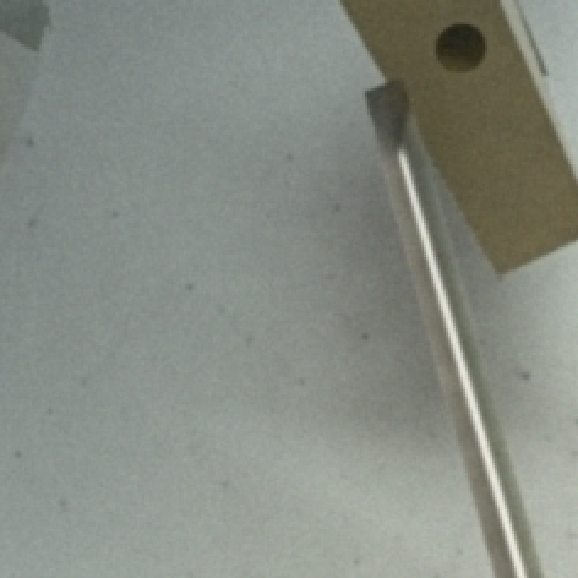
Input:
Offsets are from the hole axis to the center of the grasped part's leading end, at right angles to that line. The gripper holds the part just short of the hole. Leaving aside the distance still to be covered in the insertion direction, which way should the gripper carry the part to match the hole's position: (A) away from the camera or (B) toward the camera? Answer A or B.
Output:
A

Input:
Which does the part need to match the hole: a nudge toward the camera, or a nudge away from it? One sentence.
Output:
It needs a nudge away from the camera.

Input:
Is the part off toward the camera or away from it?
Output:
toward

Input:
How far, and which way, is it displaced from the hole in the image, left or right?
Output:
9.1 mm left

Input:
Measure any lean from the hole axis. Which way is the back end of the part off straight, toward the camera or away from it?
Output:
Away from the camera, by 15°.
